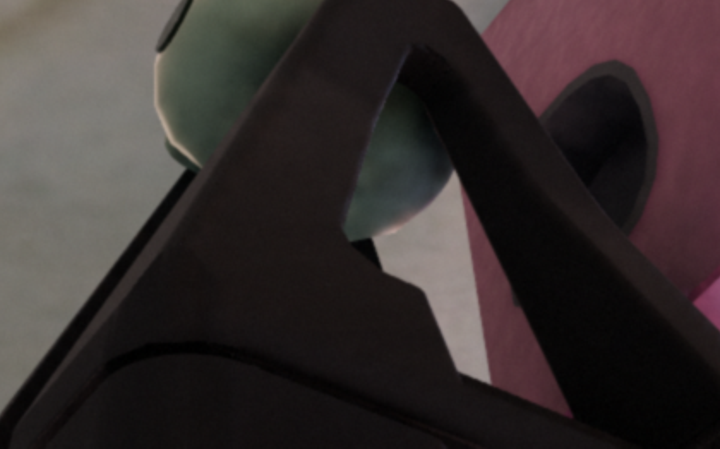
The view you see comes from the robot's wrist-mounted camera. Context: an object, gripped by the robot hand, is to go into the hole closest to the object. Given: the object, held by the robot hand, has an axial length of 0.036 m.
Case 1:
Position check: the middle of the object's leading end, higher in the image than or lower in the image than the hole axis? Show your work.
Leading end at (441, 173), hole at (571, 182)
Gap along the axis ≈ 20.0 mm
Pushed straight in, it lands at (578, 237)
Its miss has a component of 46.2 px down in the image
Scale that way ≈ 8.2 px/mm
Offset = 46.2 / 8.2 = 5.6 mm
Answer: lower
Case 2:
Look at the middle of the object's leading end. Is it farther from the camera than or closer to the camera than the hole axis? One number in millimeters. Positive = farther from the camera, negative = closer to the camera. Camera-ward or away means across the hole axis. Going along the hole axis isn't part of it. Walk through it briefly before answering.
Leading end at (441, 173), hole at (571, 182)
Gap along the axis ≈ 20.0 mm
Pushed straight in, it lands at (578, 237)
Its miss has a component of 27.5 px closer to the camera
Scale that way ≈ 4.38 px/mm
Offset = 27.5 / 4.38 = 6.3 mm
Answer: -6.3
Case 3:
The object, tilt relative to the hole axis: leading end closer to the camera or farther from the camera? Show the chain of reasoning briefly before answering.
If it were straight, the object would be seen about 64° from end-on
It's seen about 70° from end-on
Its tail end leans 70 - 64 = 6° farther from the camera, so its leading end points closer to the camera
Answer: closer
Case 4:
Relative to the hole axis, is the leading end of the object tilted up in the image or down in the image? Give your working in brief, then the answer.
Leading end at (441, 173)
30 mm back along its center line: (219, 48)
If it were straight, that would be at (214, 69)
The difference has a component of 20.7 px up in the image
At about 9.08 px/mm, that's 20.7 / 9.08 = 2.3 mm
Its tail end leans asin(2.3 / 30) = 4° that way, so its leading end points down in the image
Answer: down
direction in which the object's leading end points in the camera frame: [0.85, 0.51, 0.16]
